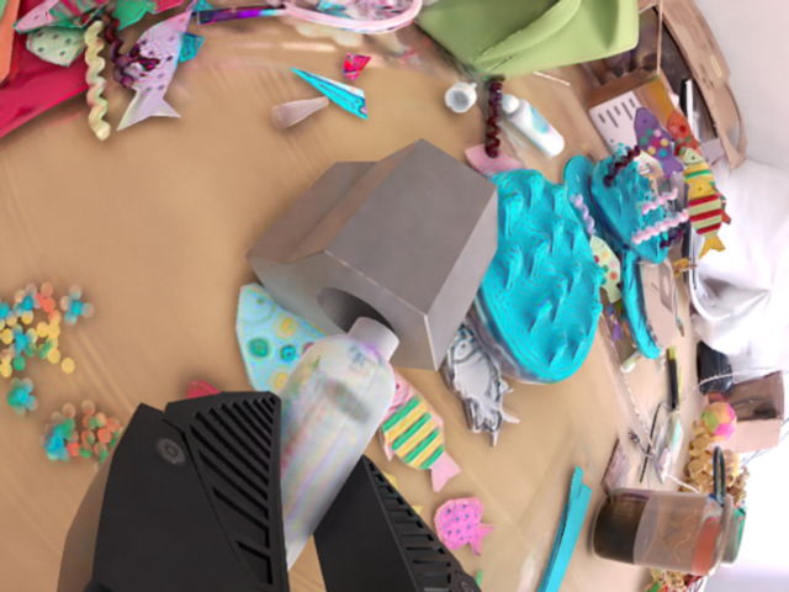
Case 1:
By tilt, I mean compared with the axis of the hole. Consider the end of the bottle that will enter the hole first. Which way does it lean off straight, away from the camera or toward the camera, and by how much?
Toward the camera, 3°
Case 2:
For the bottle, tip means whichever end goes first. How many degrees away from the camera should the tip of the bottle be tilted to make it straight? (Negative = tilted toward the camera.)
3°
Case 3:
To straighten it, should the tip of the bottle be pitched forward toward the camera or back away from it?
The tip should be pitched back away from the camera.
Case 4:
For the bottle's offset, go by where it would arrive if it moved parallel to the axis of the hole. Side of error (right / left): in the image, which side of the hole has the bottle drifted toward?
Right
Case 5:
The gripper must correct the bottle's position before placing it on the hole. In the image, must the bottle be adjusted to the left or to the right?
To the left
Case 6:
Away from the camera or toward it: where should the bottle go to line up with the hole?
Away from it
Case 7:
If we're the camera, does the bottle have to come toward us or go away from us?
away from us
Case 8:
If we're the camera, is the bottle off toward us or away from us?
toward us
